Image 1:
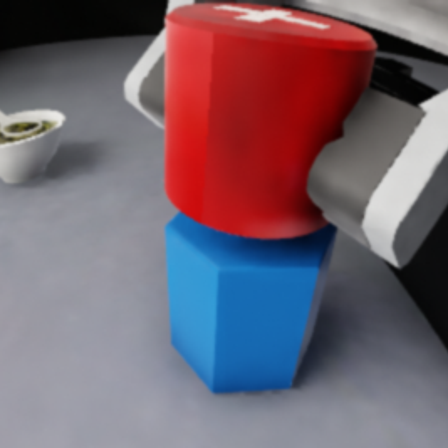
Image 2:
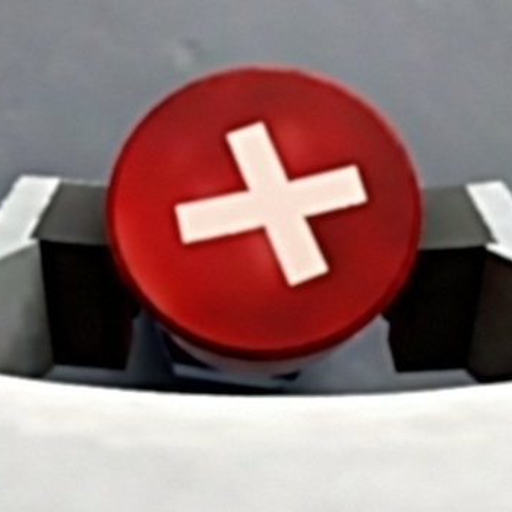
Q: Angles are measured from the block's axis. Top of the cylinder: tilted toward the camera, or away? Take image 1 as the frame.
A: Toward

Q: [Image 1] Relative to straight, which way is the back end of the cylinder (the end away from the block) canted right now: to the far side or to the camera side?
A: Camera side

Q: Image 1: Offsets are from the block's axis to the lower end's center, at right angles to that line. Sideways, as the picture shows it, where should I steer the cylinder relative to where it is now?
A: Further right

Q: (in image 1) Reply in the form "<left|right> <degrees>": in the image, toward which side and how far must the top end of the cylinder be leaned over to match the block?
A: left 3.4

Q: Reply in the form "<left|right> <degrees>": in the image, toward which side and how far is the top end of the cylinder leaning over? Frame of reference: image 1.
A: right 3.4
